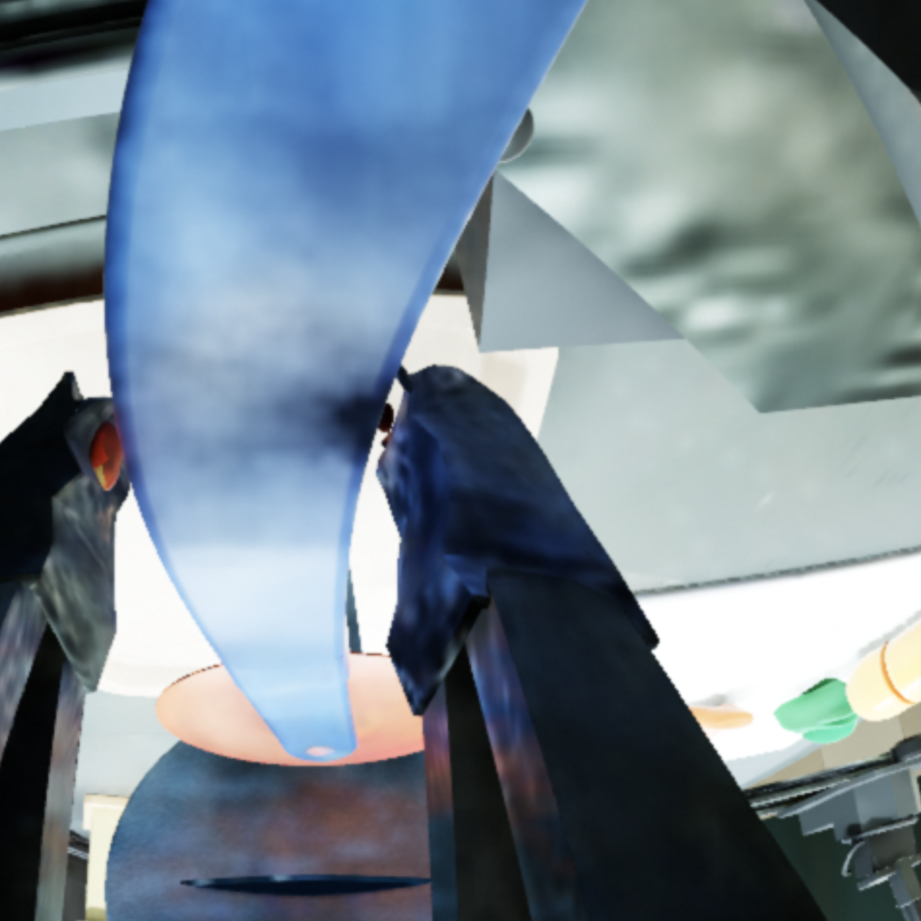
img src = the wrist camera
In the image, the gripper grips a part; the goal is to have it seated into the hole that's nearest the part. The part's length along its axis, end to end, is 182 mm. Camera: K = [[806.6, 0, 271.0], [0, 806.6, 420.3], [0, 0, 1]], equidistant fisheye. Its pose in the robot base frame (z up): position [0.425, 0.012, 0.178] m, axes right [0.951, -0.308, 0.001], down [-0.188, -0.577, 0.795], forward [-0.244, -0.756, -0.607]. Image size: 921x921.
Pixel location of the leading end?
x=316, y=764
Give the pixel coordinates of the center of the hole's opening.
x=308, y=885
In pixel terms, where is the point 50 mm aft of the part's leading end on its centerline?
x=323, y=673
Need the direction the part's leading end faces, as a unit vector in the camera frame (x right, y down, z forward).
[0.03, 0.67, 0.75]
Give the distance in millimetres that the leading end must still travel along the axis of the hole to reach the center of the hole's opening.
Can't tell exactly when looking along the axis: probably 0 to 13 mm. A side view would help.
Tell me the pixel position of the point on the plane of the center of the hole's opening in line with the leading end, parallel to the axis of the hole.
x=316, y=766
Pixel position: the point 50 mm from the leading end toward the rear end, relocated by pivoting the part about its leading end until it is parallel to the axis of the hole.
x=319, y=695
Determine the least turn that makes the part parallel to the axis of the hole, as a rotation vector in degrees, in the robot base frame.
[4, -1, 1]
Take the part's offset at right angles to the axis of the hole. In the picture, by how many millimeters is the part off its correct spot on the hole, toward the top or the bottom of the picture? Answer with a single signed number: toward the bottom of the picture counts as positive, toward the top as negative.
-27 mm
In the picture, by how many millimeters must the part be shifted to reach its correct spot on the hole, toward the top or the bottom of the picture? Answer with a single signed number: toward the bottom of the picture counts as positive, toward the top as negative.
+27 mm
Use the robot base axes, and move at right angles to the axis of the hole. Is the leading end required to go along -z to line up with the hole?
no
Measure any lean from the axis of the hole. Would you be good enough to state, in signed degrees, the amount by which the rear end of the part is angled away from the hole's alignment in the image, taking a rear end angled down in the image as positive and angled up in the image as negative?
-4°
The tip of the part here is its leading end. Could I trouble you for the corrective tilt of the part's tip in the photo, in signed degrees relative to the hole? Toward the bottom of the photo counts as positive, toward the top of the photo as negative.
-4°
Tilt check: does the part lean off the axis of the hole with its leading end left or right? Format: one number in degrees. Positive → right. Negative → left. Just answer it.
-1
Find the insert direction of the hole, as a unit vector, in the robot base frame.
[-0.27, -0.96, 0.00]
